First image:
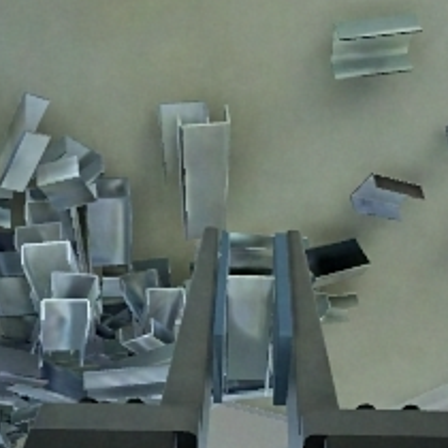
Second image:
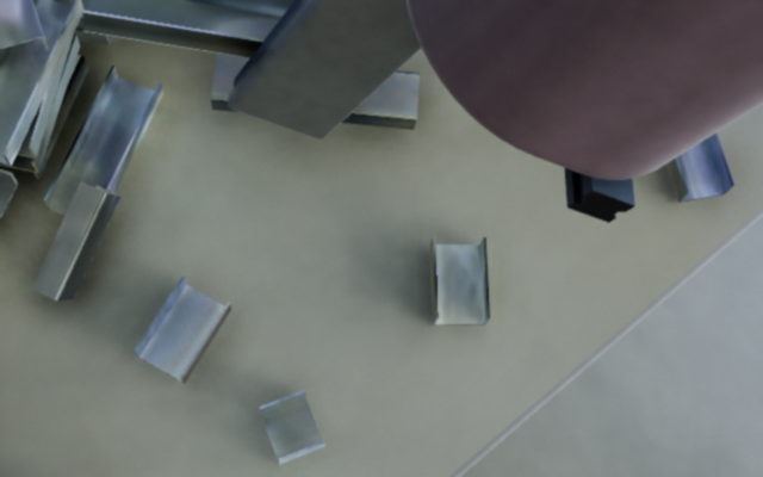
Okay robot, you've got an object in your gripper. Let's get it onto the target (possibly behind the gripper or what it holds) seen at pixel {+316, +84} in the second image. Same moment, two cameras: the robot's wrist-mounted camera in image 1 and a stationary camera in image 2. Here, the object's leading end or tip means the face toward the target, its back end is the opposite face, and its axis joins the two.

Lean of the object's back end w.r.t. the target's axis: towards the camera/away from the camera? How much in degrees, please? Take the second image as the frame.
9 deg away
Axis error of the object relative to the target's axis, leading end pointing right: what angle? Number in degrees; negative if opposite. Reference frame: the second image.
-8
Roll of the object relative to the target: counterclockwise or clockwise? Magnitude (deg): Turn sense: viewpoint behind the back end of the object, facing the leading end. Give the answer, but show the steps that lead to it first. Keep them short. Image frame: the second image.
Across its leading end, its midline runs from (88, 8) to (336, 49)
Matched to the target, that would run from (88, 7) to (336, 50)
So it's rolled about 1° counterclockwise
=> 1 deg counterclockwise
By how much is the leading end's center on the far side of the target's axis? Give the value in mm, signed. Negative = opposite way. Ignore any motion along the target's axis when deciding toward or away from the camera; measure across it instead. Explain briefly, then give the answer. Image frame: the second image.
The second image: leading end at (215, 29), target at (316, 84)
The first image: leading end at (248, 332), target at (205, 188)
Let g be the gap along the axis, d the offset away from the second image's camera, and s the offset to the right in the second image
s ≈ -22.0 mm
In the second image it looks 9.3 mm out along the axis: 0.46 g + 0.88 d + 0.08 s = 9.3
In the first image it looks 40.6 mm out along the axis: 0.79 g + 0.01 d - 0.62 s = 40.6
Solving: g = 34.2 mm, d = -5.3 mm
=> -5.3
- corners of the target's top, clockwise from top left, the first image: (177, 126), (230, 123), (227, 237), (184, 241)
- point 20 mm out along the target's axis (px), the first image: (214, 249)
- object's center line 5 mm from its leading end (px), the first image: (248, 347)
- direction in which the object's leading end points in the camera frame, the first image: [-0.01, -0.80, 0.60]
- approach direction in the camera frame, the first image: [-0.18, -0.86, 0.48]
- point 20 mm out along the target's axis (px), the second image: (319, 42)
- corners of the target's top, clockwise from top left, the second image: (216, 49), (420, 70), (417, 119), (209, 98)
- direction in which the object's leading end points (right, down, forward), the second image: [-0.22, 0.48, 0.85]
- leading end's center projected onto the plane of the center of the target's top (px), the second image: (222, 104)
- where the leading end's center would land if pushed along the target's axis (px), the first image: (231, 230)
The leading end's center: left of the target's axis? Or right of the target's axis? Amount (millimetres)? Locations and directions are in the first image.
5.5 mm right
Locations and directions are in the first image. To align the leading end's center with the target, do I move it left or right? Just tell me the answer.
left
